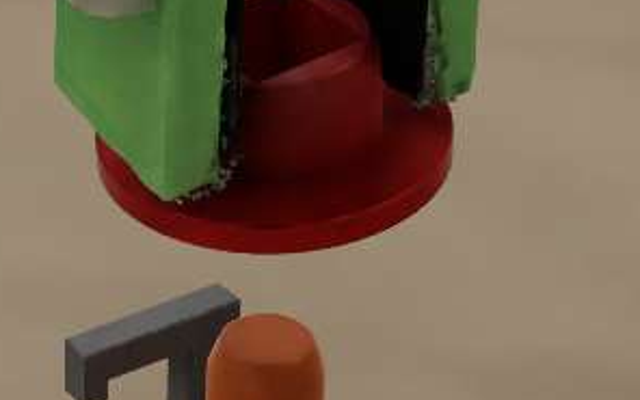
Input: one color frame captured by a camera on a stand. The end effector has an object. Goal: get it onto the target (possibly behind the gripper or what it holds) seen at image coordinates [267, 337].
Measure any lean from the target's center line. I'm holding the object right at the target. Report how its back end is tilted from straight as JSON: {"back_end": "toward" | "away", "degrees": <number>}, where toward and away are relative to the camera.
{"back_end": "toward", "degrees": 2}
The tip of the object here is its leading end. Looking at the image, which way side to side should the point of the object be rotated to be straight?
Left
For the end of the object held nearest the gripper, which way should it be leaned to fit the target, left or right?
right
